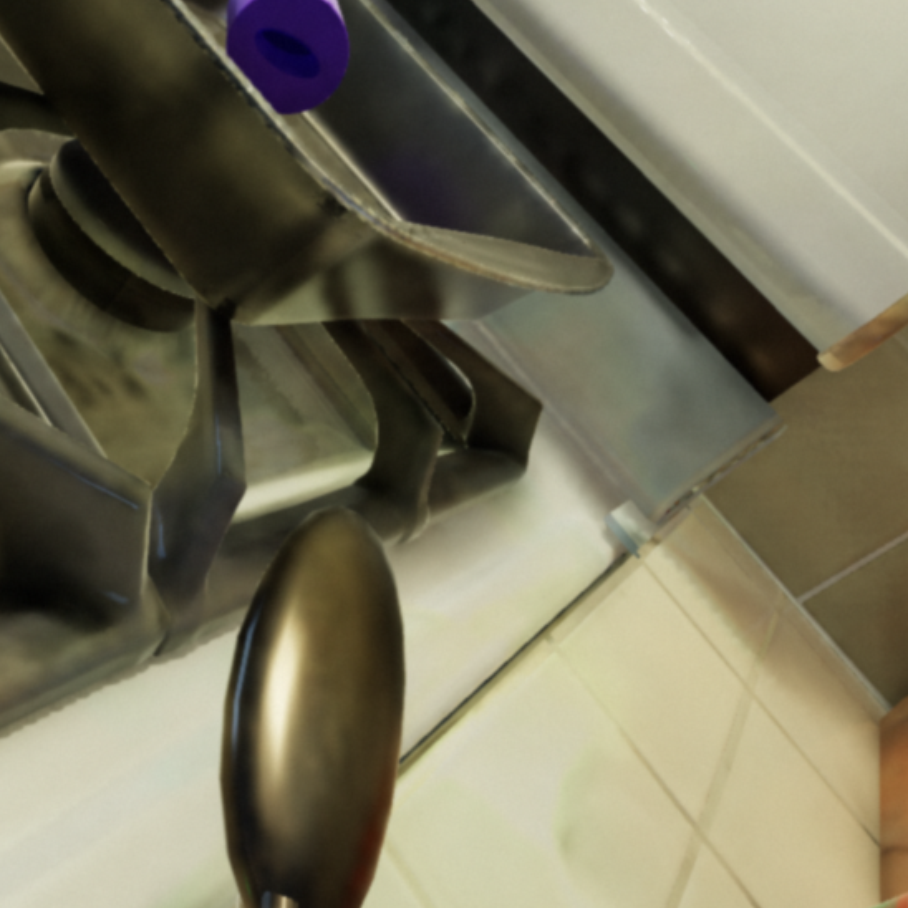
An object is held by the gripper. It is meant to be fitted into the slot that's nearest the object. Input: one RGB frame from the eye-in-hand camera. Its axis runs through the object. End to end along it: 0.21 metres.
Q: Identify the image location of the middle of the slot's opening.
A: (287, 53)

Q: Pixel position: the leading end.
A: (352, 511)

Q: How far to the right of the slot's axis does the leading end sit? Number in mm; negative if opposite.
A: 0

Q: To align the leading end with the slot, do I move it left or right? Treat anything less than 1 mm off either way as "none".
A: none

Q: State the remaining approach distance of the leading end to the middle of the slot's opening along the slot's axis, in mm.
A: 198 mm

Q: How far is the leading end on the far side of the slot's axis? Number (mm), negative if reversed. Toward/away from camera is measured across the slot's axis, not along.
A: 0

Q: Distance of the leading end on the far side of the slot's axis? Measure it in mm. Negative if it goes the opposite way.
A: 0

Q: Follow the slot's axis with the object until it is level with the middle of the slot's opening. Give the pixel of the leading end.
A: (286, 53)

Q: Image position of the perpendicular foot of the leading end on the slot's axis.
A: (354, 512)

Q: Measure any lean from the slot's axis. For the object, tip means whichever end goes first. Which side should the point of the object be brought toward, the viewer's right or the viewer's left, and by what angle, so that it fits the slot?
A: The viewer's left, 12.9°

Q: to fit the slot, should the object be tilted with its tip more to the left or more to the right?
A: left

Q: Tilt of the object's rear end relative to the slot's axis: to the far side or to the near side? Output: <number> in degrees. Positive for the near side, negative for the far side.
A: +2.1
